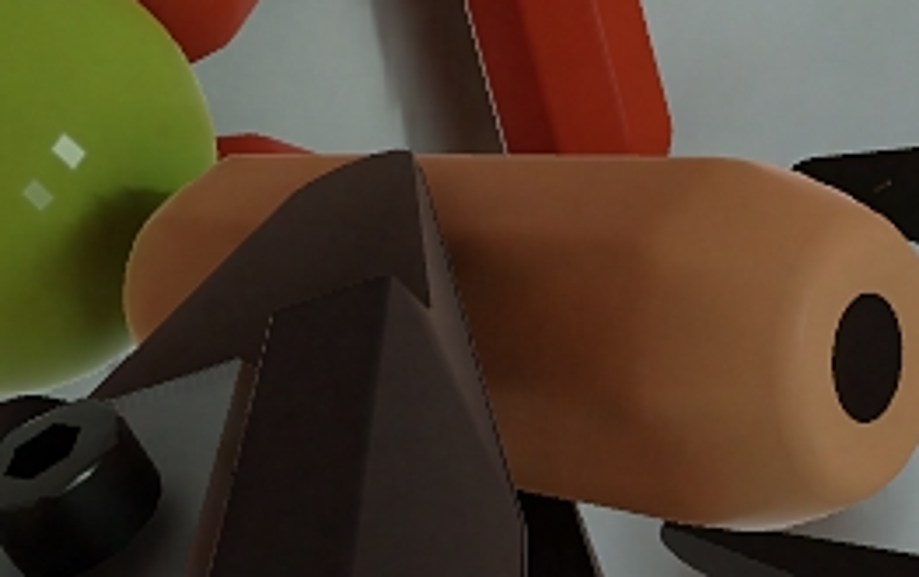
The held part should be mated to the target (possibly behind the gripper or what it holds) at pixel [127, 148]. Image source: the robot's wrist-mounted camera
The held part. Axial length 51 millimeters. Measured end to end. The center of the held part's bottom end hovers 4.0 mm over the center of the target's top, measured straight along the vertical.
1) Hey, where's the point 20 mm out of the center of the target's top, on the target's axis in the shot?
[321, 112]
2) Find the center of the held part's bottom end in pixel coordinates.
[196, 287]
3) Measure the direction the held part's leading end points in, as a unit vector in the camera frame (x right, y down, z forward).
[-0.65, 0.00, 0.76]
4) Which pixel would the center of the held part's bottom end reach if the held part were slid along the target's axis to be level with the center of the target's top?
[160, 289]
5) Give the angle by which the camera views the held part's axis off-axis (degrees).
37.8°
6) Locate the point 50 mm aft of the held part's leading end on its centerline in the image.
[858, 357]
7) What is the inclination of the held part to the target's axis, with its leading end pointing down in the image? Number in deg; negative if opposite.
-6.3
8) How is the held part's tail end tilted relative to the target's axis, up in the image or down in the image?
down
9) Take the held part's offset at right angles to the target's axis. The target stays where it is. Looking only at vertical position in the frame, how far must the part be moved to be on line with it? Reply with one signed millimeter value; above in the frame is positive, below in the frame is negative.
+10.2 mm
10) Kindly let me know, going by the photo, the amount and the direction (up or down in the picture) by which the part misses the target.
Down, 10.2 mm
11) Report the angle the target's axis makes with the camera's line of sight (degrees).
37.1°
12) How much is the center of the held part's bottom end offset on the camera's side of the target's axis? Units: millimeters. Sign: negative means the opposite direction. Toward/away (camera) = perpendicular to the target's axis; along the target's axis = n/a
-1.3
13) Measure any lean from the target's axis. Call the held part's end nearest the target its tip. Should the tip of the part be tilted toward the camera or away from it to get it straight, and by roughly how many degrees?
Toward the camera, 2.0°
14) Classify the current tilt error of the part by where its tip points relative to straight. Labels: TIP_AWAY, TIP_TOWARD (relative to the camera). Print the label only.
TIP_AWAY
